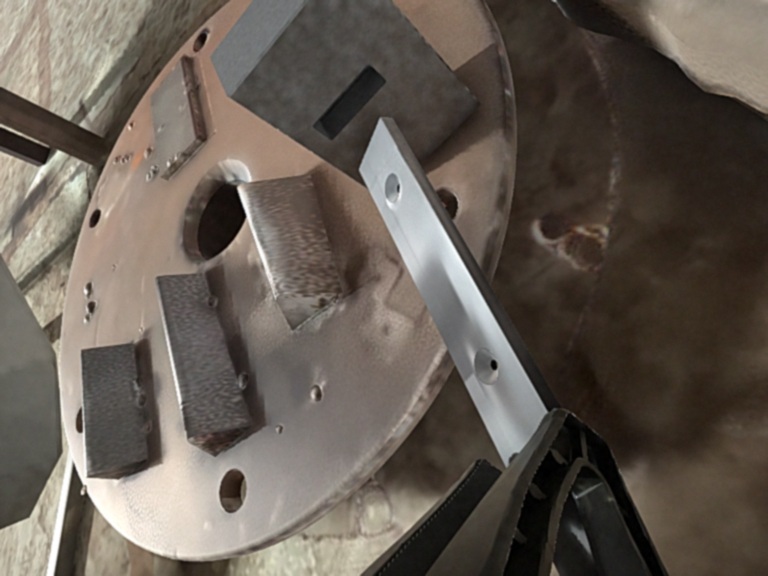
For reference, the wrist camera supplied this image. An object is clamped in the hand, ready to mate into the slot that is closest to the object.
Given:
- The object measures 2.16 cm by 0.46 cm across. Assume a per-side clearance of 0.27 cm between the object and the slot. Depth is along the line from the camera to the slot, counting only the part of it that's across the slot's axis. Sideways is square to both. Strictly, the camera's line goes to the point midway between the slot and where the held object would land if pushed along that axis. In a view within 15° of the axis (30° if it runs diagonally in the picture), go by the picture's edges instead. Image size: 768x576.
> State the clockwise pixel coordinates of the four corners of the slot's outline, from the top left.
(368, 63), (387, 81), (331, 141), (311, 126)
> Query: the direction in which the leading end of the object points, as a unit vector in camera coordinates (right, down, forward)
[-0.36, -0.78, 0.51]
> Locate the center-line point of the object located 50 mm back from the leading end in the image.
(436, 260)
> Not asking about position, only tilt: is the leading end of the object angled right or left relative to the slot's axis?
right
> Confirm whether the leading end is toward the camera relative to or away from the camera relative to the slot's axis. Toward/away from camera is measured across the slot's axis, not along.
away
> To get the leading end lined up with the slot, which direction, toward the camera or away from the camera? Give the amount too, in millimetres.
toward, 9 mm
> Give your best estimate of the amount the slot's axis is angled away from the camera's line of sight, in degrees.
38 deg
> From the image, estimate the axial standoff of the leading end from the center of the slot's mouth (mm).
12 mm
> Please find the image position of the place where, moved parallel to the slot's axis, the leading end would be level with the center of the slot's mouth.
(360, 123)
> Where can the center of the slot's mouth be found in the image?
(349, 103)
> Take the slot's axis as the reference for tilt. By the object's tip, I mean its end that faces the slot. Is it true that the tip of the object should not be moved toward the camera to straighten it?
Yes
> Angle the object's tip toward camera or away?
away
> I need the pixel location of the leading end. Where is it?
(374, 144)
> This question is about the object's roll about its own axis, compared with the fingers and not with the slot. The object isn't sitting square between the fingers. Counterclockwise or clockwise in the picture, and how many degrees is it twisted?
Counterclockwise, 15°
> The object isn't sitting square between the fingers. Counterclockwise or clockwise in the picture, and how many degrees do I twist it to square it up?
Clockwise, 15°
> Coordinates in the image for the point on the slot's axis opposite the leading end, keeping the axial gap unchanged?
(363, 125)
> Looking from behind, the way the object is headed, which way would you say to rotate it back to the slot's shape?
Clockwise.
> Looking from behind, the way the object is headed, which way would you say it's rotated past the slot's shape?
Counterclockwise.
